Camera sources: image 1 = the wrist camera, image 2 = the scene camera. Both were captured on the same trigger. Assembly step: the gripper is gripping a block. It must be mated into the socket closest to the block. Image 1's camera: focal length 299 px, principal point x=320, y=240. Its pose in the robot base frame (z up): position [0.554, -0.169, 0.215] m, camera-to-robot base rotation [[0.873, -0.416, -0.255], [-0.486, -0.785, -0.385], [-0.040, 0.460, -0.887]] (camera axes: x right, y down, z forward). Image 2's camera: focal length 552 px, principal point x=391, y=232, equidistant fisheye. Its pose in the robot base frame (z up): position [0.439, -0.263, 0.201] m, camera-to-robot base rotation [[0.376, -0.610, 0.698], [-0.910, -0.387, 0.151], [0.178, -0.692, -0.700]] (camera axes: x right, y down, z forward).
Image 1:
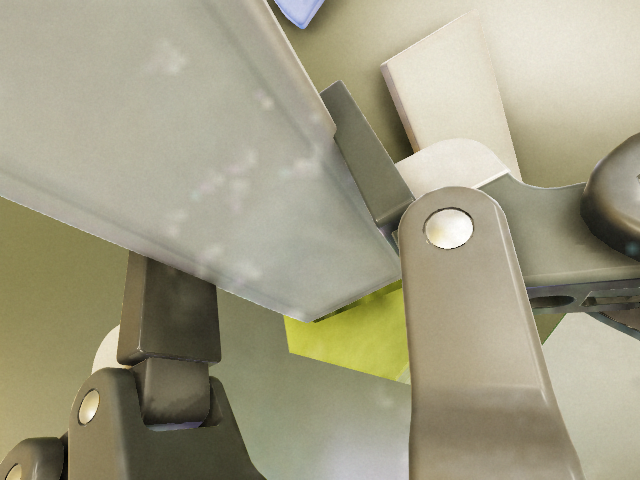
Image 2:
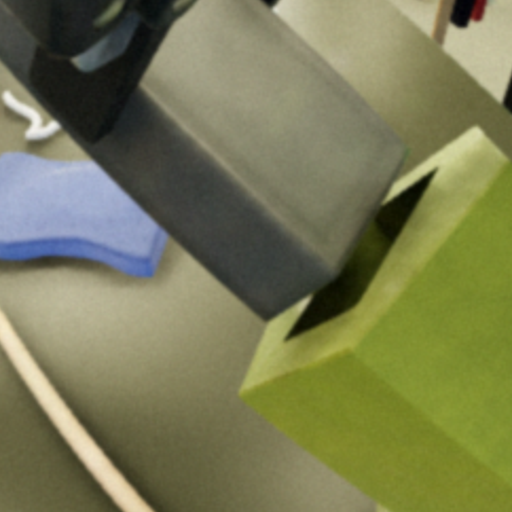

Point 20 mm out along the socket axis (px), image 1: x=340, y=250
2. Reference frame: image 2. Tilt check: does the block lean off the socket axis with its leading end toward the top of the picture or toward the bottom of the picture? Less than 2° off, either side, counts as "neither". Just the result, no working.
neither
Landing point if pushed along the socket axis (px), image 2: x=364, y=253
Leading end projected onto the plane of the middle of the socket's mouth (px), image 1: x=353, y=275
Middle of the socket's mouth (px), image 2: x=364, y=250
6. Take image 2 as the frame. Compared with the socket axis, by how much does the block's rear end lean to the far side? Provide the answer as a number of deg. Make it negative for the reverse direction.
-0.7
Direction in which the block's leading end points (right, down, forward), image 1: [0.45, 0.43, 0.78]
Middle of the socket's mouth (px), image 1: x=357, y=268
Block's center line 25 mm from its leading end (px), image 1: x=321, y=245
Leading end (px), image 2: x=345, y=234
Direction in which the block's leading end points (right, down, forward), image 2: [0.69, 0.68, 0.25]
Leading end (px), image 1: x=348, y=269
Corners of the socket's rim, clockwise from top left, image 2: x=368, y=214, x=441, y=163, x=357, y=305, x=279, y=345
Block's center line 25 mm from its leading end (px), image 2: x=269, y=161
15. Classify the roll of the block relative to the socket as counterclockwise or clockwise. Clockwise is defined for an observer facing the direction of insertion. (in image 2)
Counterclockwise
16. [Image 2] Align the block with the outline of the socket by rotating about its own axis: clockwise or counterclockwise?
Clockwise
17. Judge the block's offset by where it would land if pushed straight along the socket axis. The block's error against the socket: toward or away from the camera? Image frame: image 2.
Toward
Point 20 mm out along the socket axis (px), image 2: x=306, y=193
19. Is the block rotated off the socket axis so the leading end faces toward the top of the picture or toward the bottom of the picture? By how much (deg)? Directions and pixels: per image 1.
Up, 0.2°
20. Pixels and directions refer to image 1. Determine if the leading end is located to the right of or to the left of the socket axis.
Left
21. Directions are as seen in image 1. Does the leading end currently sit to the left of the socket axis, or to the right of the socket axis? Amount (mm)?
Left, 2 mm
